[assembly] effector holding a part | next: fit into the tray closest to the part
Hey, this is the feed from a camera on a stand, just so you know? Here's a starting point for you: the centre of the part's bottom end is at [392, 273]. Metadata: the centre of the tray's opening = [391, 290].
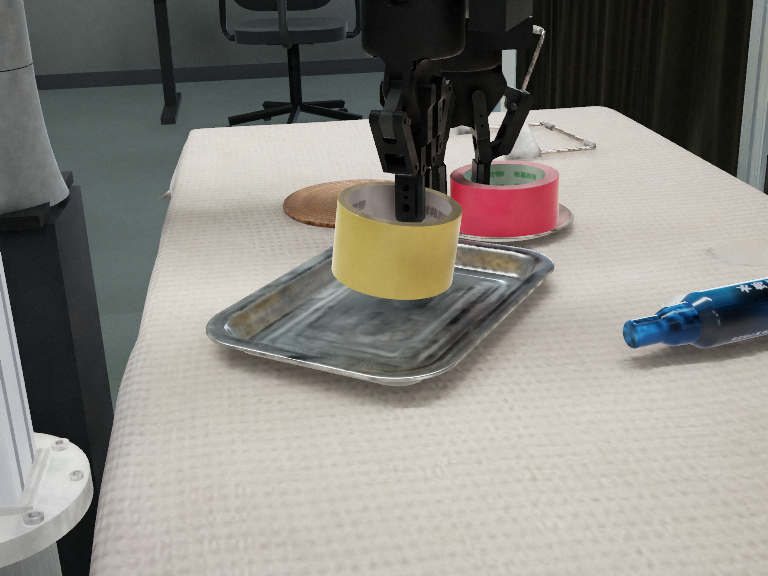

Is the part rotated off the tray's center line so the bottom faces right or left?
Left
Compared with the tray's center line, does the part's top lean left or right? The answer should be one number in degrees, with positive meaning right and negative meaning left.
7
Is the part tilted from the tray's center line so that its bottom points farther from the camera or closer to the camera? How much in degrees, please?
Farther, 3°
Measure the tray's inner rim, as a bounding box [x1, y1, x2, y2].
[206, 230, 548, 376]
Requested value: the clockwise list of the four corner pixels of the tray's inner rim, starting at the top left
[206, 330], [372, 230], [548, 256], [417, 376]
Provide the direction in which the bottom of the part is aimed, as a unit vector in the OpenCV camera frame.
[-0.10, 0.90, 0.42]
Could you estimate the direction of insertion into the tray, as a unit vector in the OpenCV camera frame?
[0.03, 0.93, 0.37]
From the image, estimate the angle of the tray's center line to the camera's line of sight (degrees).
68°
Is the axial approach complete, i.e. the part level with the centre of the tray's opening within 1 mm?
No
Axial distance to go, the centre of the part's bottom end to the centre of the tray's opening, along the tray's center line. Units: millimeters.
13.0 mm
